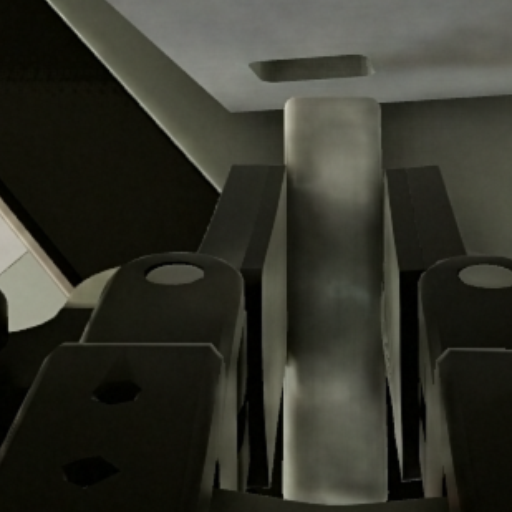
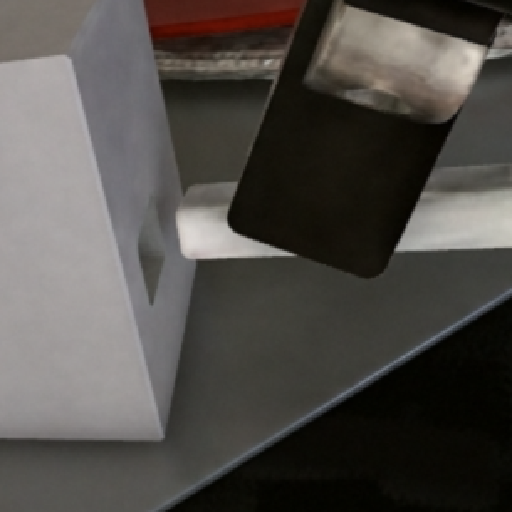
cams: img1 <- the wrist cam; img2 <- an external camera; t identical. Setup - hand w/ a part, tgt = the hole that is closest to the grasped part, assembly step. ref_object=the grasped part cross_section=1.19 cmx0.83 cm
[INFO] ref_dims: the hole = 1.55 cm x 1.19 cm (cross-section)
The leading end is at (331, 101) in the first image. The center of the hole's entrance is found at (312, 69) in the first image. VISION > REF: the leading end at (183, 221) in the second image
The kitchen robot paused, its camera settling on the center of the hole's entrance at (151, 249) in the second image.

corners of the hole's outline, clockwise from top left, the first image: (244, 62), (365, 53), (376, 75), (263, 83)
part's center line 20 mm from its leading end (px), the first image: (332, 261)
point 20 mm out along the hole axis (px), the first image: (317, 223)
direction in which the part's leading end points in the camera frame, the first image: [0.01, -0.96, 0.29]
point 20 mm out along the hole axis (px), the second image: (284, 241)
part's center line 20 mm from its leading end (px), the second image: (318, 214)
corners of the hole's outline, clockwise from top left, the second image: (152, 190), (165, 251), (151, 311), (136, 245)
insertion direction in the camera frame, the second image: [-0.94, 0.10, 0.33]
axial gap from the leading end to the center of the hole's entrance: 5.1 mm
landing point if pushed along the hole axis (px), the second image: (151, 223)
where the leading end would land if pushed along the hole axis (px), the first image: (330, 62)

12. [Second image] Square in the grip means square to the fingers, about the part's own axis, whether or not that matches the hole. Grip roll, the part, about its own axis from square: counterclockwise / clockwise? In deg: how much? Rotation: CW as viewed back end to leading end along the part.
2 deg clockwise

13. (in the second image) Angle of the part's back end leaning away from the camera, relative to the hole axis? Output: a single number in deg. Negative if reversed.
-2

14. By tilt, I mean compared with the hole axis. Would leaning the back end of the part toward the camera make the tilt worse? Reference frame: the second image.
Yes

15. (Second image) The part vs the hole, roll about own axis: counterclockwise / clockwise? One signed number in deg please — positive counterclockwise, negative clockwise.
-10

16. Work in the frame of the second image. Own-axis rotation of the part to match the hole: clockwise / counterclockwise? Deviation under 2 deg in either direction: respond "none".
counterclockwise

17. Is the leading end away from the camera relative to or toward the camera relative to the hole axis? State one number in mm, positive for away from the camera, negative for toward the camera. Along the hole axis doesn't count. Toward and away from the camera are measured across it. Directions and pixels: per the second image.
0.8

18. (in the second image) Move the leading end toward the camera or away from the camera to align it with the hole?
toward

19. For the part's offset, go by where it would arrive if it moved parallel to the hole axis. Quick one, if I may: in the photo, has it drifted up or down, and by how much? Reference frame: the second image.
Up, 3.9 mm

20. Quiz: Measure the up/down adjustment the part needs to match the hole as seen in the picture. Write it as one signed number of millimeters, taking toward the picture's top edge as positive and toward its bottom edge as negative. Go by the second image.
-3.9 mm

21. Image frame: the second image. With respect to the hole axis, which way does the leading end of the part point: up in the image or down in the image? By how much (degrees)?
1 deg up
